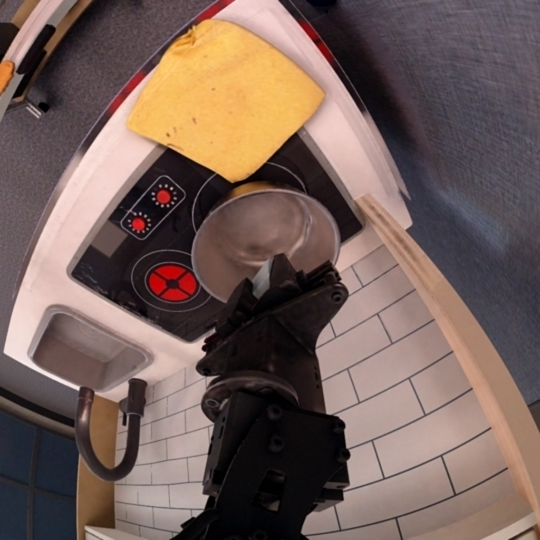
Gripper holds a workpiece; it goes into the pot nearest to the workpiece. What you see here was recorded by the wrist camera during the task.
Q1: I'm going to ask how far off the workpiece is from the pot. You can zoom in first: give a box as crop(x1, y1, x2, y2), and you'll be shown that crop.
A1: crop(130, 110, 390, 370)
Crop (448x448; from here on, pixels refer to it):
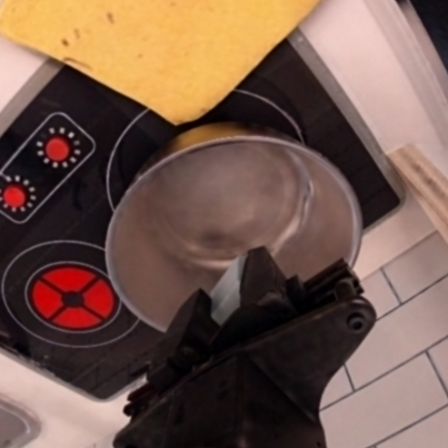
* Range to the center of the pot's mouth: 21.1 cm
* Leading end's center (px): (246, 286)

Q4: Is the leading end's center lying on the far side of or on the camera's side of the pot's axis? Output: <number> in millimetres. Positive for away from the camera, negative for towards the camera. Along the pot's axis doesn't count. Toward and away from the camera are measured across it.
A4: 9.8

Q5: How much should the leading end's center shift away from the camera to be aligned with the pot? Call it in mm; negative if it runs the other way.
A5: -9.8
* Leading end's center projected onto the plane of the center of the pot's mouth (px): (243, 272)
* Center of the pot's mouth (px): (238, 256)
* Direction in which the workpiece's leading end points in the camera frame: [0.01, -0.48, 0.88]

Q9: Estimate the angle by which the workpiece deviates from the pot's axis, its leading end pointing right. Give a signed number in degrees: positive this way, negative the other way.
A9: 7

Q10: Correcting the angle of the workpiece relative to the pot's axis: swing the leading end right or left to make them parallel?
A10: Left

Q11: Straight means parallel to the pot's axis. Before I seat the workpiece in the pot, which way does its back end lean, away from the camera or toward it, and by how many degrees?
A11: Toward the camera, by 15 degrees.

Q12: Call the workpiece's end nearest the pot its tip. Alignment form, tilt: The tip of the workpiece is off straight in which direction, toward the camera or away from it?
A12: The tip is off straight by 15° away from the camera.
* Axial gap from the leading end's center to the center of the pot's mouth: 9.7 mm

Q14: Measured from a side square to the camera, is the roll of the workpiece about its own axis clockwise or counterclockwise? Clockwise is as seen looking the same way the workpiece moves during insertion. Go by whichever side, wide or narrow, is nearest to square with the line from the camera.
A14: Clockwise
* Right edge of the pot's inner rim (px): (357, 227)
